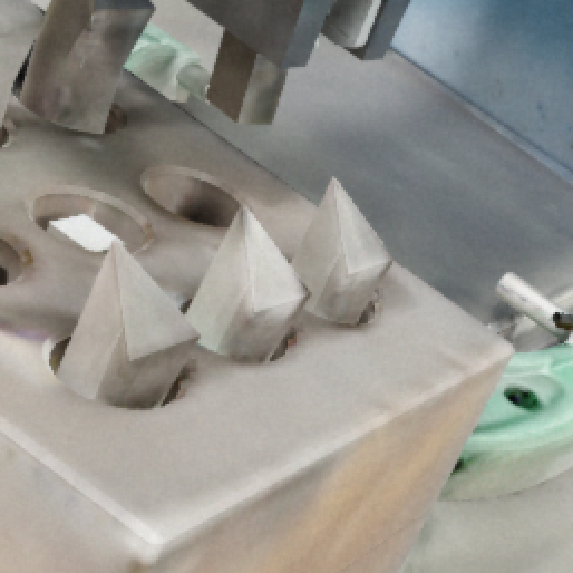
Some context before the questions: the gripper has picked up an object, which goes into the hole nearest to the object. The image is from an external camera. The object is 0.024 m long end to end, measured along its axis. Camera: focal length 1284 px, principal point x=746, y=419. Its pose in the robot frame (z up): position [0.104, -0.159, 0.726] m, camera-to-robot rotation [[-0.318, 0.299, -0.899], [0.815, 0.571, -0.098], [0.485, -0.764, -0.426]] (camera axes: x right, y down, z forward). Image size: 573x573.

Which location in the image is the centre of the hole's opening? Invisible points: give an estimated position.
x=198, y=196

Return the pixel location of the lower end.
x=242, y=111

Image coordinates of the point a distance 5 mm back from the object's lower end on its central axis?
x=253, y=73

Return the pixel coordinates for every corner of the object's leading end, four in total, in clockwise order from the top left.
x=205, y=98, x=247, y=100, x=278, y=124, x=236, y=123

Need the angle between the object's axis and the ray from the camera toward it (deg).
69

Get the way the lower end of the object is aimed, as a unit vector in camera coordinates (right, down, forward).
[-0.43, 0.80, 0.42]

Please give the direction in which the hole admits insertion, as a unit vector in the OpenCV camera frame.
[-0.48, 0.76, 0.43]

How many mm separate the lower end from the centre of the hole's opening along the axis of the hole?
12.0 mm

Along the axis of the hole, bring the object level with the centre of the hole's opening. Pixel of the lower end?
x=211, y=196

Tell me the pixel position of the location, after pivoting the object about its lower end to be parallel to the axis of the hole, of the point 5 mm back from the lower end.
x=255, y=74

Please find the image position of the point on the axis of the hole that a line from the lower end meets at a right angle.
x=228, y=110

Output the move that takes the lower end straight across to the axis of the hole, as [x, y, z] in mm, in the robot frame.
[1.8, -0.4, 0.0]

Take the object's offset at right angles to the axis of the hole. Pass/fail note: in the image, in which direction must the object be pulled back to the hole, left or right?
Left

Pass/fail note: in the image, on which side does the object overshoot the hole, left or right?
Right

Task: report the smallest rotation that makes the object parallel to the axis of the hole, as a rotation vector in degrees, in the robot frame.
[-4, 0, 0]

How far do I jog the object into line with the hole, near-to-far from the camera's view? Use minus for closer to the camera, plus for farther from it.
-1.3 mm

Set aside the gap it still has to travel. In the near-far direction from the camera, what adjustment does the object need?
Move it nearer the camera.

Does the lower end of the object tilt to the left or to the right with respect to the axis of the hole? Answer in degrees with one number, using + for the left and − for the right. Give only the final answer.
-3

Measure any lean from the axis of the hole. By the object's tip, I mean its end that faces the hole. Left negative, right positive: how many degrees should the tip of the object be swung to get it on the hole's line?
-3°
